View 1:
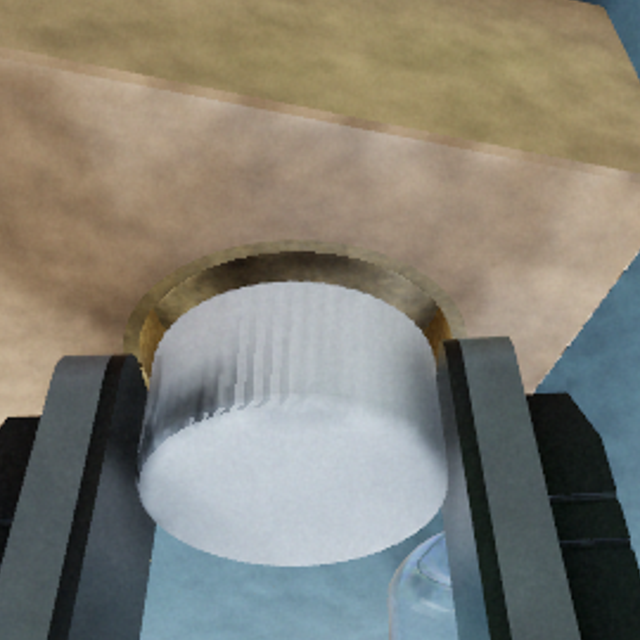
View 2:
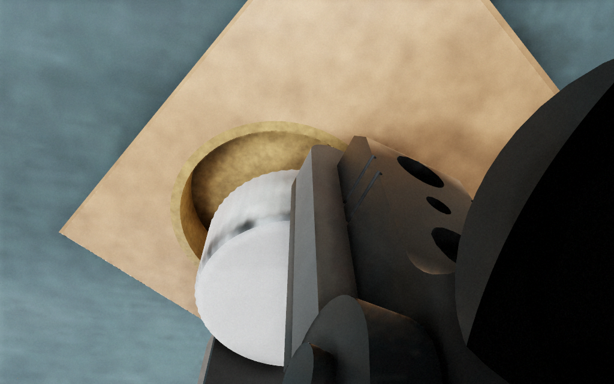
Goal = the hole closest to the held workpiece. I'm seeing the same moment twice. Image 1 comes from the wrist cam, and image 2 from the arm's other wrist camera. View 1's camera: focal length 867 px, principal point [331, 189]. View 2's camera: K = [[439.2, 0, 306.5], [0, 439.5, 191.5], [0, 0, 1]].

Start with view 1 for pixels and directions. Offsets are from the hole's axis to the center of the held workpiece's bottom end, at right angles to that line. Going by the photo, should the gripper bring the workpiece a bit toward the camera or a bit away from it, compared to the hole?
A bit away from the camera, 4 mm.

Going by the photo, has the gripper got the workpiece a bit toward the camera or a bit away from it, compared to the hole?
A bit toward the camera, 4 mm.

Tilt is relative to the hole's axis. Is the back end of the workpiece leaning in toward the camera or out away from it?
toward
